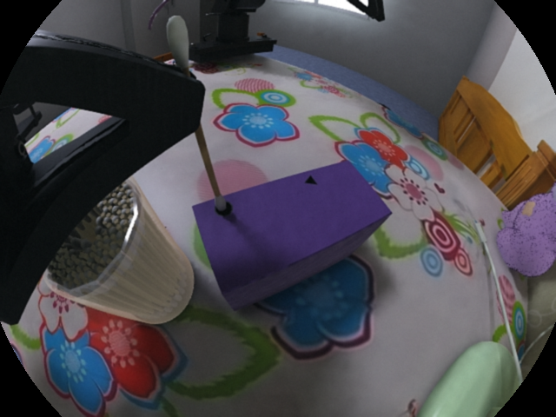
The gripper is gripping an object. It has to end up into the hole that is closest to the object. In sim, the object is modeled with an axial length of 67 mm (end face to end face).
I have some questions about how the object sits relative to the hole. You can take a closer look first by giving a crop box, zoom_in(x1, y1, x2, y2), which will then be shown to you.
zoom_in(160, 150, 260, 250)
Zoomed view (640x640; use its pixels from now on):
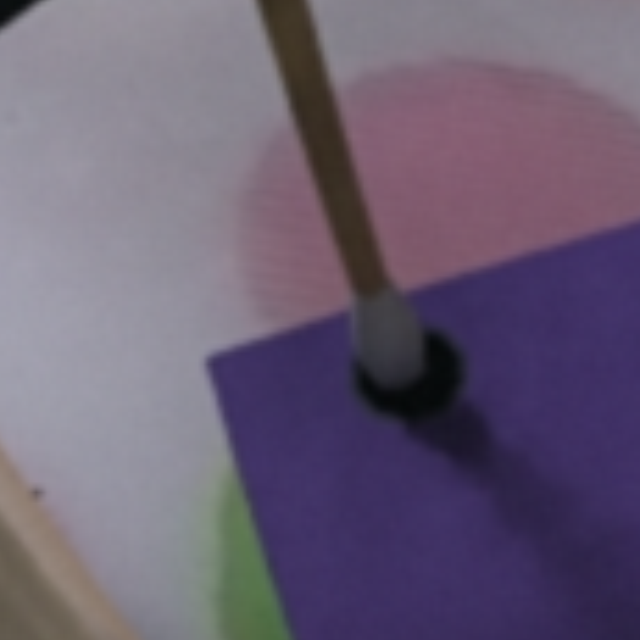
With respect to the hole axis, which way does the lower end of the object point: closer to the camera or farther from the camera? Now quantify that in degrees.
0°
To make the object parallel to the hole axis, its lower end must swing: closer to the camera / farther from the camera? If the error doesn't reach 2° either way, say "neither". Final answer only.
neither
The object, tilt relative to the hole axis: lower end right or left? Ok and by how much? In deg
Right, 5°
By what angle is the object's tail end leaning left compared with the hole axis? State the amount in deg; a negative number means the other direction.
5
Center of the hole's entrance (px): (408, 372)
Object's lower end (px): (401, 377)
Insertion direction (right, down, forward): [-0.12, 0.56, 0.82]
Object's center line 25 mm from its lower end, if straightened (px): (355, 75)
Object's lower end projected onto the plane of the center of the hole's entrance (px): (402, 381)
